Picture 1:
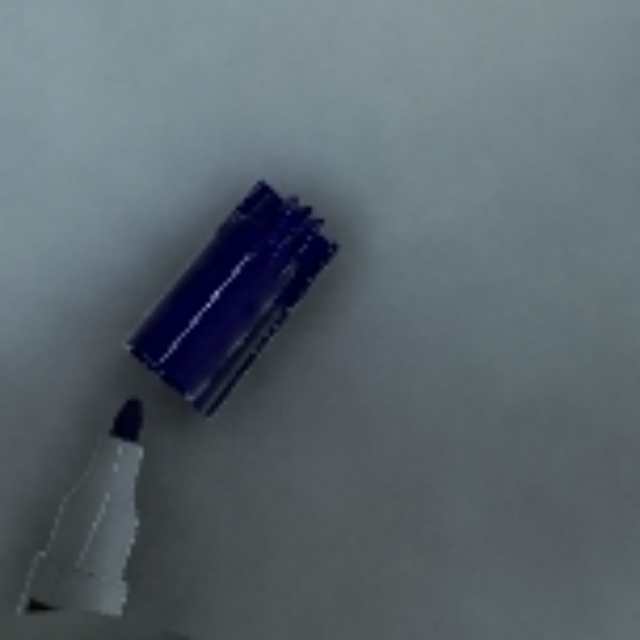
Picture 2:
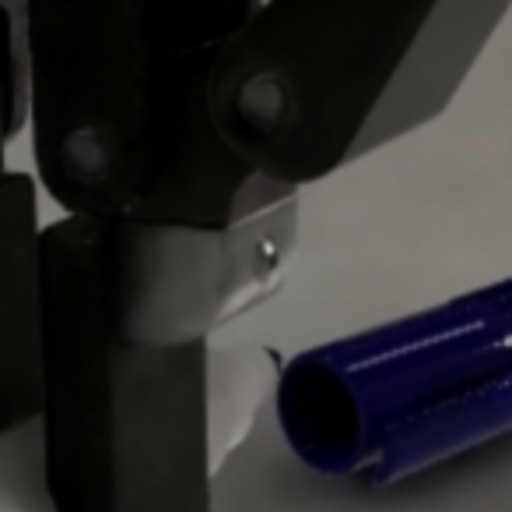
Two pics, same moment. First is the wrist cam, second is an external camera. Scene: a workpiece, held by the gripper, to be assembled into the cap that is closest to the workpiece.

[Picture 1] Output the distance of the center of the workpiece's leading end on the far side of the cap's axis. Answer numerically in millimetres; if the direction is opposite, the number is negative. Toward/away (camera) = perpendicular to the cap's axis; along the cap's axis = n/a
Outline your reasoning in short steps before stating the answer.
Picture 1: leading end at (136, 396), cap at (157, 372)
Picture 2: leading end at (276, 357), cap at (319, 414)
Let g be the gap along the axis, d the offset away from picture 1's camera, and s the offset to the right in picture 1
s ≈ -0.2 mm
In picture 1 it looks 5.3 mm out along the axis: 1.0 g + 0.09 d = 5.3
In picture 2 it looks -8.0 mm across the axis (down is positive): 0.92 d + 0.39 s = -8.0
Solving: g = 6.1 mm, d = -8.6 mm
So: -8.6

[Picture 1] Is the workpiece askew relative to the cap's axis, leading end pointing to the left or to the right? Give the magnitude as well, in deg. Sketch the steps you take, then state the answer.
Leading end at (136, 396)
30 mm back along its center line: (79, 578)
If it were straight, that would be at (19, 541)
The difference has a component of 69.5 px to the right
At about 6.42 px/mm, that's 69.5 / 6.42 = 10.8 mm
Its rear end leans asin(10.8 / 30) = 21° that way, so its leading end points to the left
So: 21 degrees left

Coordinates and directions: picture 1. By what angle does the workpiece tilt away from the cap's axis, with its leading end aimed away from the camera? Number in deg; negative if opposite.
3
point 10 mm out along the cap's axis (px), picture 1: (121, 417)
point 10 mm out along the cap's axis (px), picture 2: (260, 437)
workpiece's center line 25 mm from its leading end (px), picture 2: (182, 412)
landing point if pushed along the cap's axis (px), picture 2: (313, 344)
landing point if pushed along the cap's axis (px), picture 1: (160, 367)

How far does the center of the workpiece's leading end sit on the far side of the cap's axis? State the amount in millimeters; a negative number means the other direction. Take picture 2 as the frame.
-3.1
